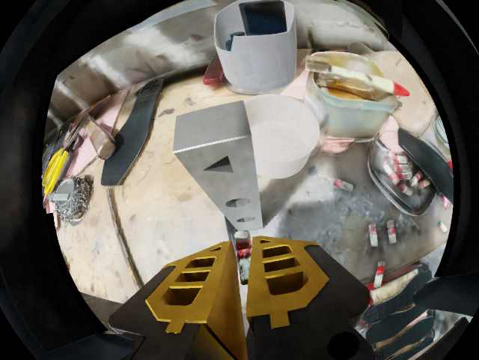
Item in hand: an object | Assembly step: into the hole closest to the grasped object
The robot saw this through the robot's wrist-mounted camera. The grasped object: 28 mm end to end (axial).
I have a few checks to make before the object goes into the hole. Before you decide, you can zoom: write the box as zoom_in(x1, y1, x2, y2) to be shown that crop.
zoom_in(190, 170, 310, 290)
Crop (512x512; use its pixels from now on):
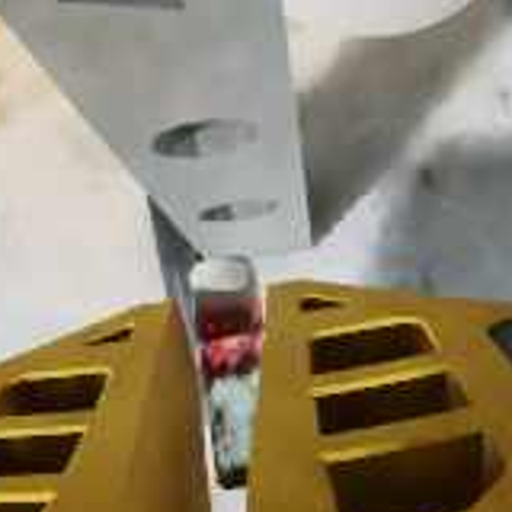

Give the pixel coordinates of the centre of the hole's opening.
(205, 140)

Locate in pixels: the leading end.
(222, 263)

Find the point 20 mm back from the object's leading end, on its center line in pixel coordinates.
(243, 419)

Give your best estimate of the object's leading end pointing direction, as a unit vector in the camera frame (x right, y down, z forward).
[-0.12, -0.85, 0.52]

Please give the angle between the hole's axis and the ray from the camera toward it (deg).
71°

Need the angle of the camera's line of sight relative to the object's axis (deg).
75°

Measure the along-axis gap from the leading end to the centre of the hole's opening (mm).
15 mm

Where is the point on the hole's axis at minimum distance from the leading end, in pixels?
(222, 258)

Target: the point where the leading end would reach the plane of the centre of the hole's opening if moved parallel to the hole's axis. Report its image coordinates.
(206, 149)

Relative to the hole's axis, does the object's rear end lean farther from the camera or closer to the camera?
closer

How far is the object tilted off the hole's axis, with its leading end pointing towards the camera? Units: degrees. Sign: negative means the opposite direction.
-5

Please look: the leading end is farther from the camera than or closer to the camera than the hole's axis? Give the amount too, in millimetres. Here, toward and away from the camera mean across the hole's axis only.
farther, 4 mm

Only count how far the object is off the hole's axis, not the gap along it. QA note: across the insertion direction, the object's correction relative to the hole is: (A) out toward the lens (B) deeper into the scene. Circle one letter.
A
